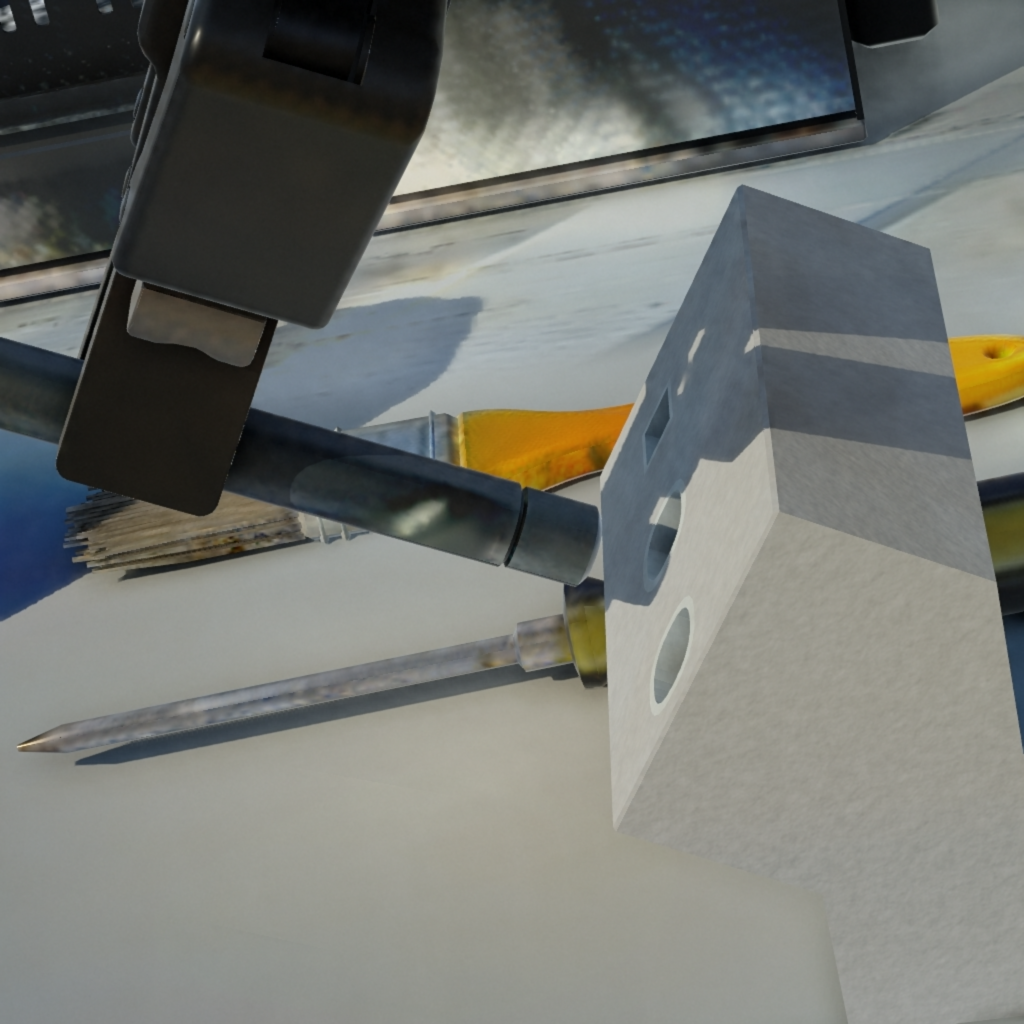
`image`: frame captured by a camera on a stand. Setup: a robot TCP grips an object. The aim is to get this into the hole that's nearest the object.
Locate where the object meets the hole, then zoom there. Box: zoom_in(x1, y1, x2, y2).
zoom_in(380, 410, 800, 830)
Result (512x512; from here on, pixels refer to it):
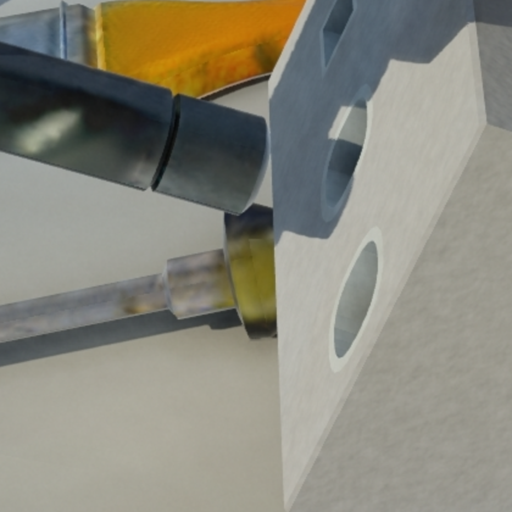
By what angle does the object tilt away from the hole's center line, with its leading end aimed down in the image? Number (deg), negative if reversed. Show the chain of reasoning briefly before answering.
Leading end at (259, 168)
30 mm back along its center line: (4, 97)
If it were straight, that would be at (8, 88)
The difference has a component of 10.2 px down in the image
At about 8.98 px/mm, that's 10.2 / 8.98 = 1.1 mm
Its tail end leans asin(1.1 / 30) = 2° that way, so its leading end points up in the image
Answer: -2
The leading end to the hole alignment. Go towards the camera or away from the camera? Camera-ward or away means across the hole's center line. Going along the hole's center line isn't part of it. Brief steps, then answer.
Leading end at (259, 168), hole at (346, 152)
Gap along the axis ≈ 11.1 mm
Pushed straight in, it lands at (350, 197)
Its miss has a component of 17.5 px towards the camera
Scale that way ≈ 2.12 px/mm
Offset = 17.5 / 2.12 = 8.3 mm
Answer: away
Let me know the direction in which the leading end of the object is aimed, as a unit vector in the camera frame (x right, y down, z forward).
[0.95, 0.26, 0.17]
